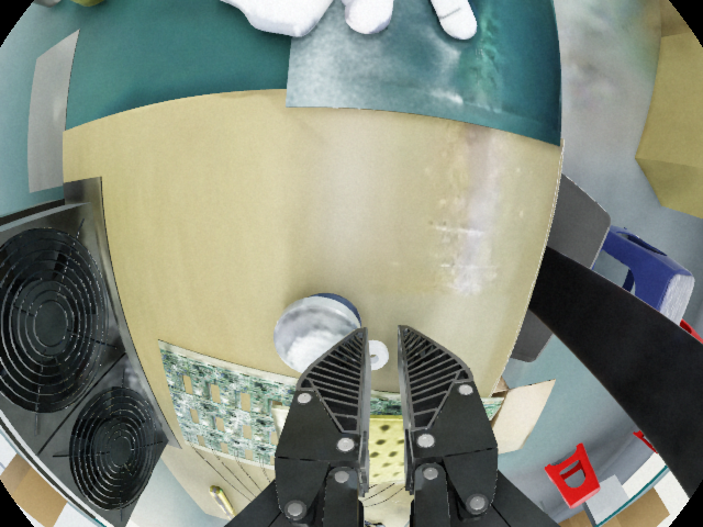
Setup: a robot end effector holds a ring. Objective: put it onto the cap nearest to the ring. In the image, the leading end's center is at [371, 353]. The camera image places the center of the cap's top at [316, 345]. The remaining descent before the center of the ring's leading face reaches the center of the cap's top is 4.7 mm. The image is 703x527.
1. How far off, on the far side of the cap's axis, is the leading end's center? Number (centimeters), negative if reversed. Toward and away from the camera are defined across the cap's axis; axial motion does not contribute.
0.02
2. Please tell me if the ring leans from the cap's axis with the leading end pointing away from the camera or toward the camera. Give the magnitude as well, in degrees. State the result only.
1° away
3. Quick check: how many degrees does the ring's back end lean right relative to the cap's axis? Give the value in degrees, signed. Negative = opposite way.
3
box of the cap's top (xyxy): [272, 305, 362, 377]
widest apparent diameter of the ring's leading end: 32 px
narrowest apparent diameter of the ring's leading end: 25 px
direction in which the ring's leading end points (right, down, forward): [-0.06, -0.33, 0.94]
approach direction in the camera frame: [0.00, -0.34, 0.94]
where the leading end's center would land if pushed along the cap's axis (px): [371, 347]
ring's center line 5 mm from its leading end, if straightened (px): [372, 359]
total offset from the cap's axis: 2.77 cm
